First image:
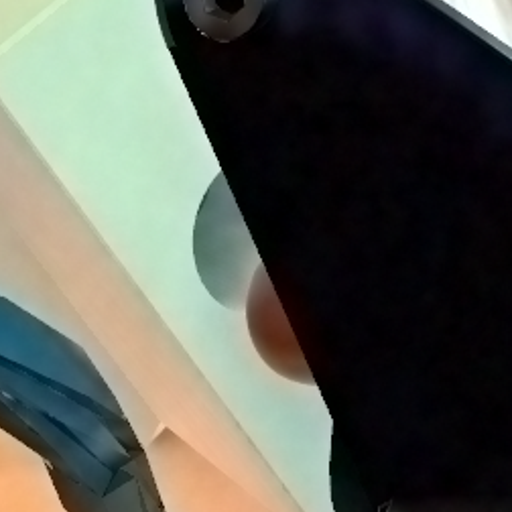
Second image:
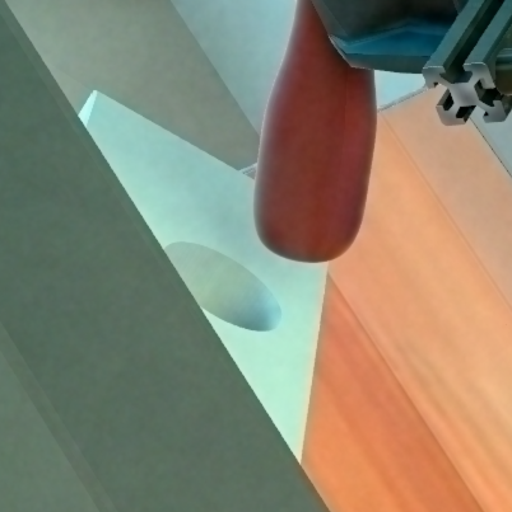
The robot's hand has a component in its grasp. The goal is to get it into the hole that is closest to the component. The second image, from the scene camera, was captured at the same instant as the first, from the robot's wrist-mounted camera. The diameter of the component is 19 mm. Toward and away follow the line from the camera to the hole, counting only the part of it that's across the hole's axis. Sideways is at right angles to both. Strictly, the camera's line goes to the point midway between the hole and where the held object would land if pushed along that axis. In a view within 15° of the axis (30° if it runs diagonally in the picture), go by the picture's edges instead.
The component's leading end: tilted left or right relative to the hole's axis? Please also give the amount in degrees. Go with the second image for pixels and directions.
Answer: right, 22.0 degrees

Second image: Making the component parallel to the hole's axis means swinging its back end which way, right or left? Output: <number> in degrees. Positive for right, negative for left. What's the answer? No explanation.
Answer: +22.0

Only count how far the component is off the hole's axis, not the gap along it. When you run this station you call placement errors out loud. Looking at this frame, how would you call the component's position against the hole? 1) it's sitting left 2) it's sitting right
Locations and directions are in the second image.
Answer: 2

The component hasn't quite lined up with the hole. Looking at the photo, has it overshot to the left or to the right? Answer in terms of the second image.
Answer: It has overshot to the right.

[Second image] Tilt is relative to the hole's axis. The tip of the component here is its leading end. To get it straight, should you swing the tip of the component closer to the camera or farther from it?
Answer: closer

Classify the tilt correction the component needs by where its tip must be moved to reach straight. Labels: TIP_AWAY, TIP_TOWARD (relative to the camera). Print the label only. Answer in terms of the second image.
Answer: TIP_TOWARD

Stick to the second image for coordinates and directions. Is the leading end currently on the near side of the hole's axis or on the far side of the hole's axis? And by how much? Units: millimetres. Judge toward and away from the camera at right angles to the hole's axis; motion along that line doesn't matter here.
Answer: far side, 4.4 mm
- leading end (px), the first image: [284, 311]
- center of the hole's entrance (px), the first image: [265, 229]
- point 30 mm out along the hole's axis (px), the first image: [384, 281]
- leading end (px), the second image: [303, 242]
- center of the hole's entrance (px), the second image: [222, 286]
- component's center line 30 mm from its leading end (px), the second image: [325, 85]
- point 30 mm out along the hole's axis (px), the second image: [312, 149]
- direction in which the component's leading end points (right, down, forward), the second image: [-0.14, 0.84, 0.53]
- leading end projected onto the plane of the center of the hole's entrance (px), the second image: [264, 300]
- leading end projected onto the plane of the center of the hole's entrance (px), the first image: [237, 286]

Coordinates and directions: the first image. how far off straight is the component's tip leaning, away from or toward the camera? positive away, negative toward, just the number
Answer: -5.9°

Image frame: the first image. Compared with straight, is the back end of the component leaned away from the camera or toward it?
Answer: Away from the camera
